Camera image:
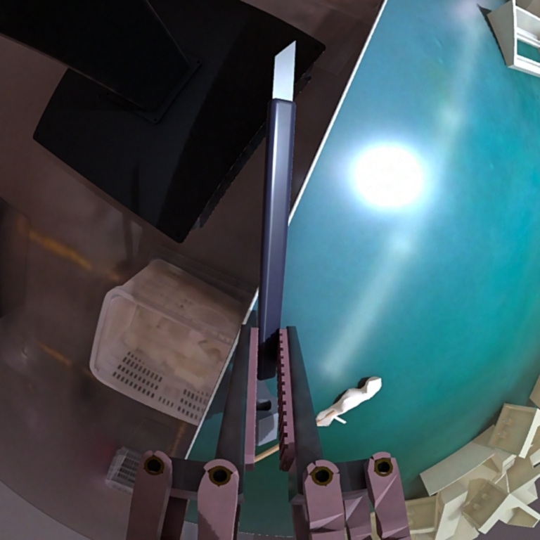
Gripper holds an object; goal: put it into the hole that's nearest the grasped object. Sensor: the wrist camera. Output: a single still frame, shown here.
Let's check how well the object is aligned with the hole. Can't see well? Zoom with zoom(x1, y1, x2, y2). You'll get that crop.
zoom(200, 290, 330, 420)
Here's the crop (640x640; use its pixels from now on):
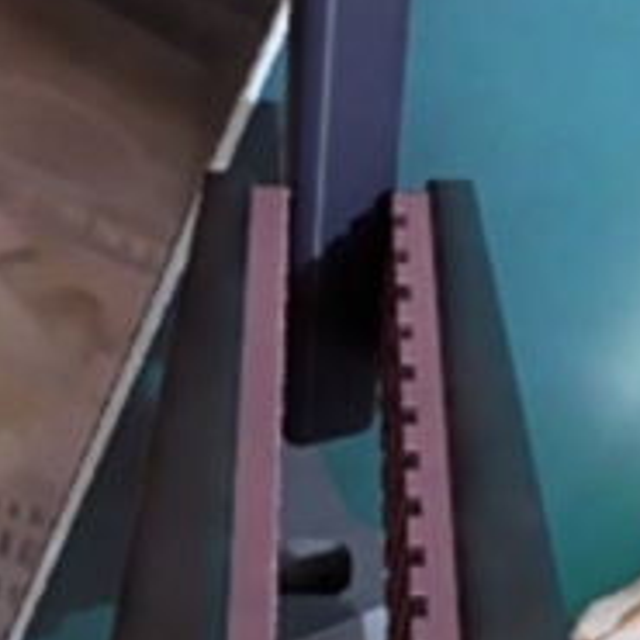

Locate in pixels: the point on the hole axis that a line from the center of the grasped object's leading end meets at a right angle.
(295, 429)

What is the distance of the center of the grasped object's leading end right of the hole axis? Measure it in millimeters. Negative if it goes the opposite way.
+3

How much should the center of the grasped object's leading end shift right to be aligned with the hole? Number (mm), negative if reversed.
-3

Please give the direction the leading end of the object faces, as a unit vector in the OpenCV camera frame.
[-0.06, 0.95, 0.32]

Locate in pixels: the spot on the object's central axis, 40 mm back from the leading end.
(345, 76)

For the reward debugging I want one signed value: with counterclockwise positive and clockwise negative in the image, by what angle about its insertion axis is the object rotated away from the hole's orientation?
22°

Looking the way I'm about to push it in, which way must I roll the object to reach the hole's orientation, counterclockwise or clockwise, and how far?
Clockwise, 22°.

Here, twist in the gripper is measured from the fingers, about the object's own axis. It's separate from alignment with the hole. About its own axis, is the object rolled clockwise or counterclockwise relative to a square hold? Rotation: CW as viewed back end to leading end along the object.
Counterclockwise

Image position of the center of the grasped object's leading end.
(323, 430)

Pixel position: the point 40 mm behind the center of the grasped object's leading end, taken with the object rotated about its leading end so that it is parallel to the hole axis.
(336, 70)

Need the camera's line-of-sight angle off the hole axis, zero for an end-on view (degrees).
44 degrees

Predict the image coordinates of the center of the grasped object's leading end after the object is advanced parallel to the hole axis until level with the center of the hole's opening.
(318, 568)

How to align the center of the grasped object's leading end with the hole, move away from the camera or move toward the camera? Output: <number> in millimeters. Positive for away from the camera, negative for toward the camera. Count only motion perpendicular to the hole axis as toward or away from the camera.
0

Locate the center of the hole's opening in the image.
(292, 566)

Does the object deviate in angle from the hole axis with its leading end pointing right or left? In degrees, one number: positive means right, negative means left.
-1

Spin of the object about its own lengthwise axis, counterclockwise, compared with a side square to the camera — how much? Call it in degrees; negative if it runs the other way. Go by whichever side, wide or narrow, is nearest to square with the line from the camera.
+24

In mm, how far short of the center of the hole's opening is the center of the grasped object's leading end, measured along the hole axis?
20 mm

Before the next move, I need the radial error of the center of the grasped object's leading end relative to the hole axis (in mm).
3 mm
